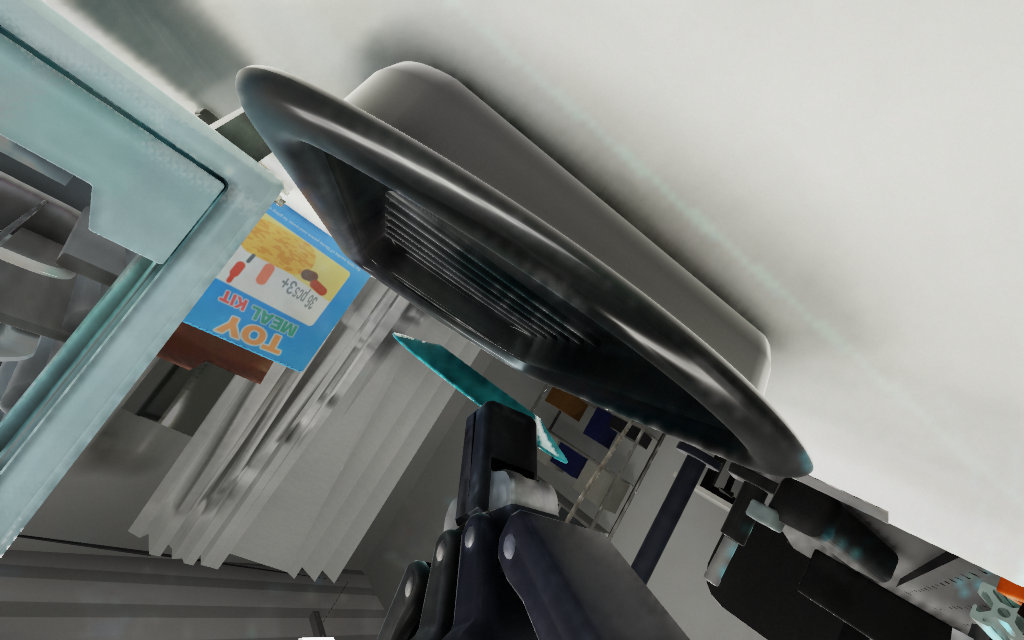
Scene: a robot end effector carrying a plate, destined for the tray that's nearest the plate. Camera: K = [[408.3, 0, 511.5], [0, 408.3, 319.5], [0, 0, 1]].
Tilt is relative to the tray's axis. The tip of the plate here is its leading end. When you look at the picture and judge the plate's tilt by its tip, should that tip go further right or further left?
The tip should go further left.

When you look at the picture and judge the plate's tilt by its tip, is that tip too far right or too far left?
The tip is too far right.

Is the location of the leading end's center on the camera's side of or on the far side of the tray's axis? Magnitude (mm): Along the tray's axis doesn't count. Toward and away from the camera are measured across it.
Can't tell exactly from this view: somewhere between 1 mm to the camera's side and 16 mm to the far side. A closer look or another angle would help.
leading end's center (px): (490, 381)
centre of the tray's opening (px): (469, 319)
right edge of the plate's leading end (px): (545, 422)
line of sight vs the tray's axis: 84°
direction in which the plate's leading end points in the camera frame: [0.59, -0.79, 0.15]
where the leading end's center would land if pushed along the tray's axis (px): (510, 348)
